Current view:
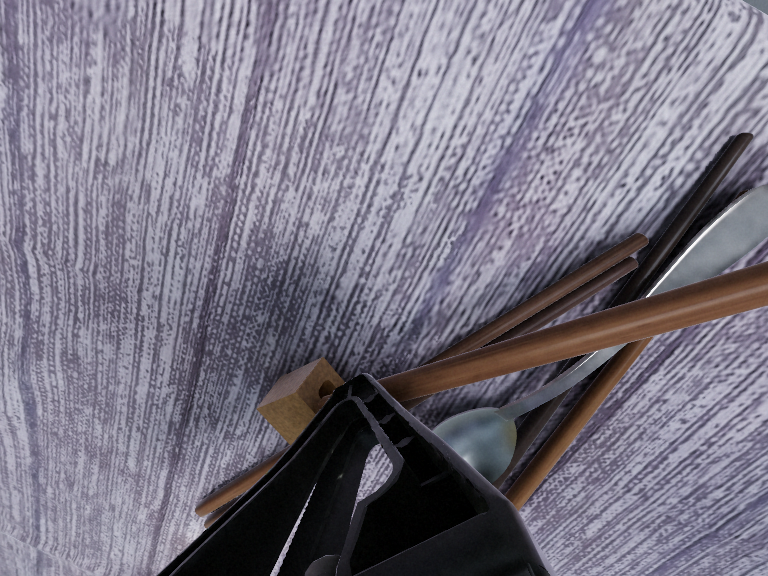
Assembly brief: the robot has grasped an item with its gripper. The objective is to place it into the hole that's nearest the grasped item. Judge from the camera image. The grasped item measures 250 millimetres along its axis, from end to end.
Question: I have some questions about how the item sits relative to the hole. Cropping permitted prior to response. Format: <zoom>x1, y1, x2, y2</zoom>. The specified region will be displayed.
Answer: <zoom>240, 370, 340, 470</zoom>
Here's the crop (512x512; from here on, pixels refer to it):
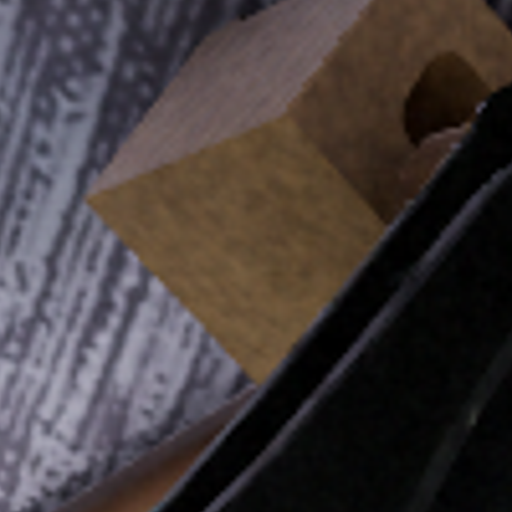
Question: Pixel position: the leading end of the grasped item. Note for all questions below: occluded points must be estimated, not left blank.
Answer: [429, 199]
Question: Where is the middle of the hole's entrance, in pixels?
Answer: [454, 117]
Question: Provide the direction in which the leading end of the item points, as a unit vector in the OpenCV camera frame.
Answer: [-0.82, 0.38, 0.42]
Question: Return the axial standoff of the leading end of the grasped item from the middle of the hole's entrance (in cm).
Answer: 0.35 cm
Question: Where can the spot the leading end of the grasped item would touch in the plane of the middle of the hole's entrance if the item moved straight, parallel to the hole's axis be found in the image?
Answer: [398, 210]
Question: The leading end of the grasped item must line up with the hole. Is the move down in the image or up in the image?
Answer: up
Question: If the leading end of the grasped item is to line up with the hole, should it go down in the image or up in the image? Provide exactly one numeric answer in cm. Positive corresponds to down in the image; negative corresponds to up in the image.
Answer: -0.48
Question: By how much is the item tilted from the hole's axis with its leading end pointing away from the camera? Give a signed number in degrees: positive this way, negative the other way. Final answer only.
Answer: -7
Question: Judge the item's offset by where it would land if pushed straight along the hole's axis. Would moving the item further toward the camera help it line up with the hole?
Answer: No
